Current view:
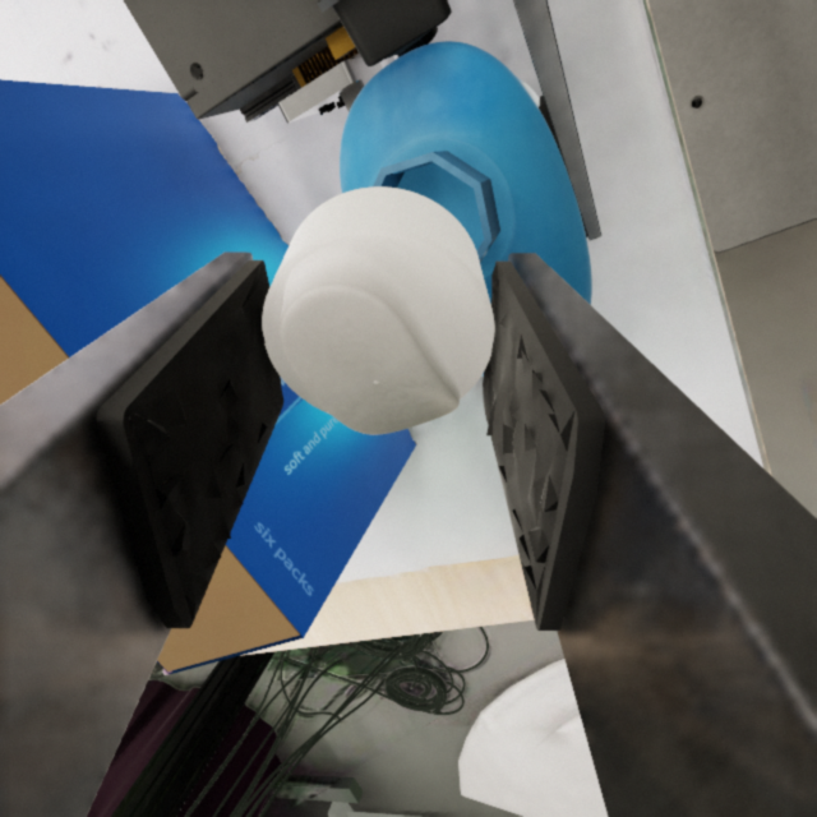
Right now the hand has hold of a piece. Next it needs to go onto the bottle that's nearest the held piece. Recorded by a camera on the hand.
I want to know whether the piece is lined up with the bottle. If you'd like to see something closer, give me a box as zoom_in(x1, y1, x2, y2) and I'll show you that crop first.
zoom_in(220, 110, 600, 490)
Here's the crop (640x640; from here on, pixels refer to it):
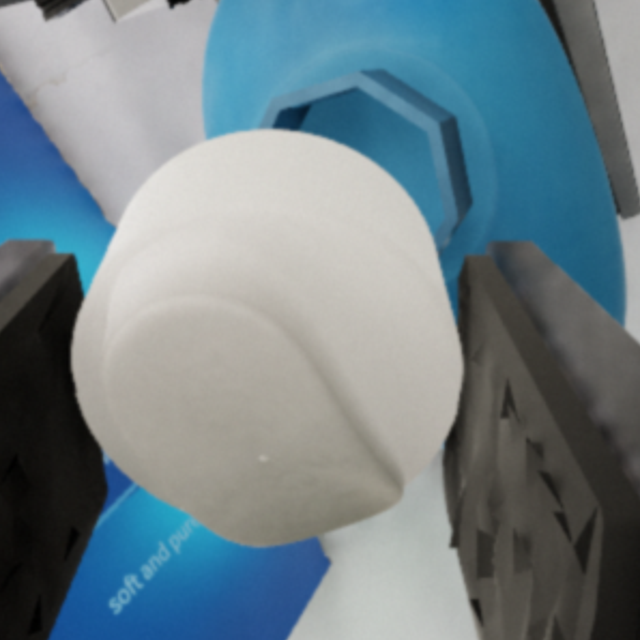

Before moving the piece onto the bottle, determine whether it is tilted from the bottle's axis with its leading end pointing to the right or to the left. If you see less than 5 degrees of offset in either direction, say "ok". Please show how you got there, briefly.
Leading end at (275, 297)
20 mm back along its center line: (265, 422)
If it were straight, that would be at (192, 358)
The difference has a component of 63.7 px to the right
At about 12.05 px/mm, that's 63.7 / 12.05 = 5.3 mm
Its tail end leans asin(5.3 / 20) = 15° that way, so its leading end points to the left
=> Left

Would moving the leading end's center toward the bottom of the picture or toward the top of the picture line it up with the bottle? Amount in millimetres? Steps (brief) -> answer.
Leading end at (275, 297), bottle at (342, 200)
Gap along the axis ≈ 22.3 mm
Pushed straight on, it lands at (336, 252)
Its miss has a component of 51.9 px toward the bottom of the picture
Scale that way ≈ 8.92 px/mm
Offset = 51.9 / 8.92 = 5.8 mm
=> 5.8 mm up

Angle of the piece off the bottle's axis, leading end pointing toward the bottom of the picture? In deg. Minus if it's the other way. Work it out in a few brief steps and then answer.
Leading end at (275, 297)
20 mm back along its center line: (265, 422)
If it were straight, that would be at (192, 358)
The difference has a component of 64.0 px toward the bottom of the picture
At about 12.17 px/mm, that's 64.0 / 12.17 = 5.3 mm
Its tail end leans asin(5.3 / 20) = 15° that way, so its leading end points toward the top of the picture
=> -15
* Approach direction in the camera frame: [0.28, -0.43, 0.86]
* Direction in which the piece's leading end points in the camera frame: [0.01, -0.67, 0.74]
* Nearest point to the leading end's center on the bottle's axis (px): (281, 235)
